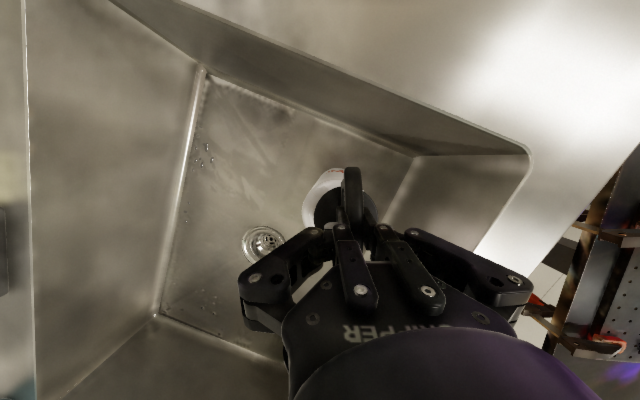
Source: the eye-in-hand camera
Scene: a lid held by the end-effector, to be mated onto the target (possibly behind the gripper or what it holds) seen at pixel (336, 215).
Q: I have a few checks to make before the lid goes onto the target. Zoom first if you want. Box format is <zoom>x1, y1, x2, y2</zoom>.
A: <zoom>240, 150, 390, 300</zoom>
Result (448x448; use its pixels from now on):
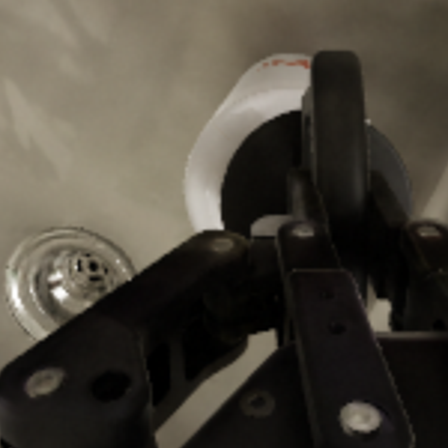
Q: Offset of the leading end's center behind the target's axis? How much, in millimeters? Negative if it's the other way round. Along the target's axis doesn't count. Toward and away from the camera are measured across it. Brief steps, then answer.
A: Leading end at (308, 200), target at (287, 196)
Gap along the axis ≈ 20.0 mm
Pushed straight on, it lands at (307, 184)
Its miss has a component of 10.9 px toward the viewer
Scale that way ≈ 2.25 px/mm
Offset = 10.9 / 2.25 = 4.8 mm
Final answer: -4.8
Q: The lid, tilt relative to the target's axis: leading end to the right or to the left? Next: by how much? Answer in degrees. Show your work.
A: Leading end at (308, 200)
50 mm back along its center line: (332, 207)
If it were straight, that would be at (313, 255)
The difference has a component of 20.0 px to the right
At about 3.37 px/mm, that's 20.0 / 3.37 = 5.9 mm
Its rear end leans asin(5.9 / 50) = 7° that way, so its leading end points to the left
Final answer: Left, 7°
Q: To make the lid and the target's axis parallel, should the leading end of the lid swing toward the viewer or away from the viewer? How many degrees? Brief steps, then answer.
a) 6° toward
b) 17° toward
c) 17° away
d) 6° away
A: Leading end at (308, 200)
50 mm back along its center line: (332, 207)
If it were straight, that would be at (313, 255)
The difference has a component of 44.6 px toward the viewer
At about 3.12 px/mm, that's 44.6 / 3.12 = 14.3 mm
Its rear end leans asin(14.3 / 50) = 17° that way, so its leading end points away from the viewer
Final answer: b
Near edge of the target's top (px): (284, 95)
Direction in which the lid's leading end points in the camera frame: [-0.02, 0.05, 1.00]
